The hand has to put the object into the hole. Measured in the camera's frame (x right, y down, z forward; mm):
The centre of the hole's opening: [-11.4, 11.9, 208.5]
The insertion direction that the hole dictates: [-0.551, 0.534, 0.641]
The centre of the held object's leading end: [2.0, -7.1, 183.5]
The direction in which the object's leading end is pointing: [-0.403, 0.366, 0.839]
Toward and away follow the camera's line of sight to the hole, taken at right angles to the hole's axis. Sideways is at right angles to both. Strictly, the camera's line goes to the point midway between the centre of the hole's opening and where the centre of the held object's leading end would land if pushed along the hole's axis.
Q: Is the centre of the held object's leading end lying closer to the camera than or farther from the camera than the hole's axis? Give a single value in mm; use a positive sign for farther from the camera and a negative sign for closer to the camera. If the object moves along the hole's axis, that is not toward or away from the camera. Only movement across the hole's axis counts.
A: -4.5

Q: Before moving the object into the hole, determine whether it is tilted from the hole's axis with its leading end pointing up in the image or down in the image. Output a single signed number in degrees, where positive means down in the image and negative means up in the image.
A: -1

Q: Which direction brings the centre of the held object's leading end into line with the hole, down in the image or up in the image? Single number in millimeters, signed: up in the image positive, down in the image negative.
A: -4.3

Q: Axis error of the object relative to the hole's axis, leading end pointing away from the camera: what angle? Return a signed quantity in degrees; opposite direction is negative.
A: 17
